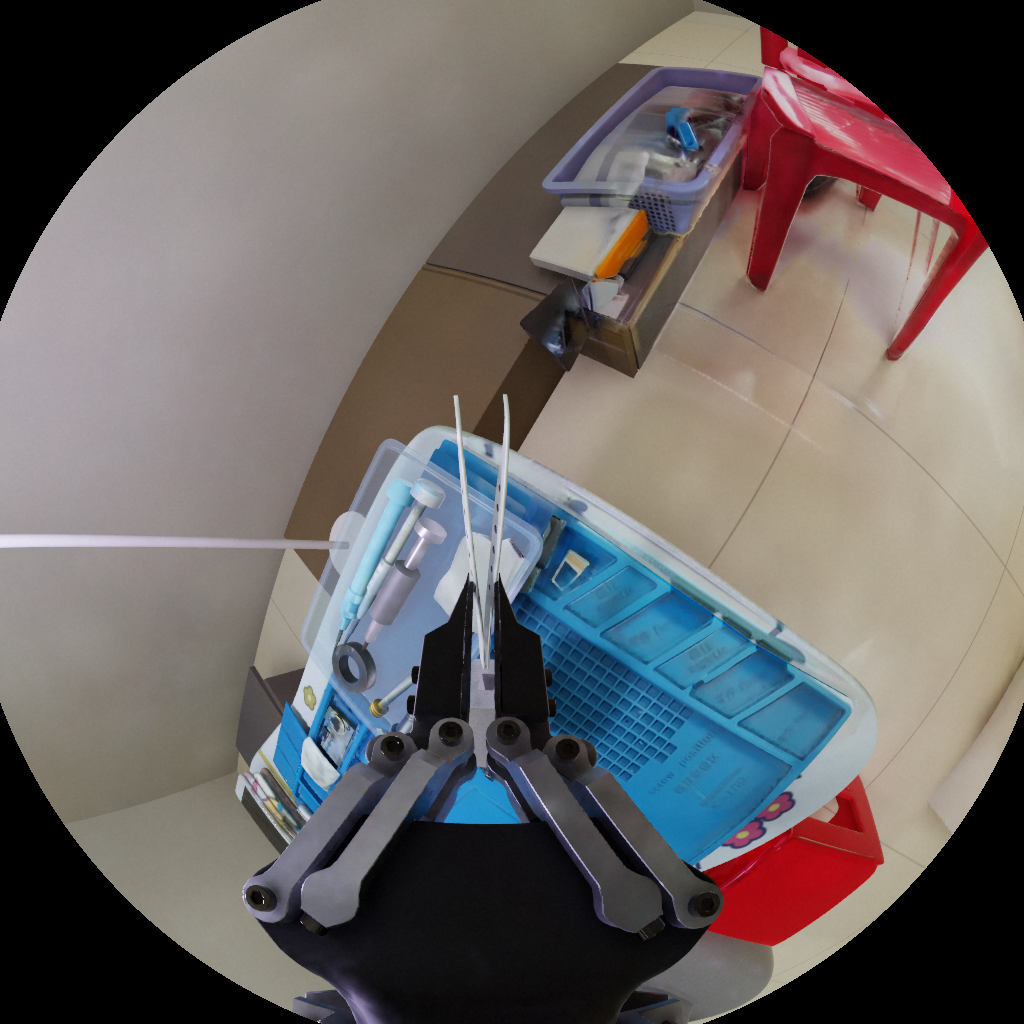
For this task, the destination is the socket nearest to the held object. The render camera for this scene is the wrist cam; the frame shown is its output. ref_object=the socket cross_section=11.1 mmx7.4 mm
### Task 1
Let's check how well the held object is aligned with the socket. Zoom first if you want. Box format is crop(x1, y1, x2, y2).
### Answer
crop(430, 600, 550, 720)
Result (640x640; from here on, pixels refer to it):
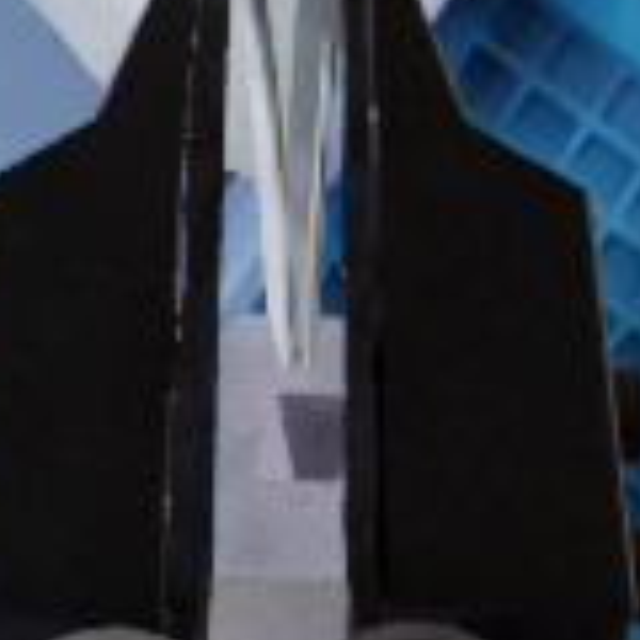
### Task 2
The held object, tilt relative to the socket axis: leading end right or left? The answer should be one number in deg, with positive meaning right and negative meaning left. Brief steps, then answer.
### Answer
Leading end at [292, 334]
30 mm back along its center line: [288, 65]
If it were straight, that would be at [241, 27]
The difference has a component of 40.1 px right
At about 13.64 px/mm, that's 40.1 / 13.64 = 2.9 mm
Its rear end leans asin(2.9 / 30) = 6° that way, so its leading end points left
Final answer: -6
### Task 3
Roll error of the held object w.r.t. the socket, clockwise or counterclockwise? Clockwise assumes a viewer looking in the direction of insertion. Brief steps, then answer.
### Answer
Across its leading end, its midline runs from [274, 336] to [310, 331]
Matched to the socket, that would run from [274, 331] to [310, 337]
So it's rolled about 23° counterclockwise
Final answer: Counterclockwise
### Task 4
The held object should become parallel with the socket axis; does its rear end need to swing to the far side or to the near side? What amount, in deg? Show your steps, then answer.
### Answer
If it were straight, the held object would be seen about 51° from end-on
It's seen about 41° from end-on
Its rear end leans 51 - 41 = 10° to the near side, so its leading end points to the far side
Final answer: Far side, 10°
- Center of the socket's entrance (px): [307, 436]
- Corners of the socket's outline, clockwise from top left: [278, 391], [362, 396], [337, 483], [250, 477]
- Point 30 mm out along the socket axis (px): [258, 155]
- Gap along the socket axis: 11.6 mm
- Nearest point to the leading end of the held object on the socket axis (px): [289, 335]
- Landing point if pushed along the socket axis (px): [310, 435]
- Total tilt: 12°
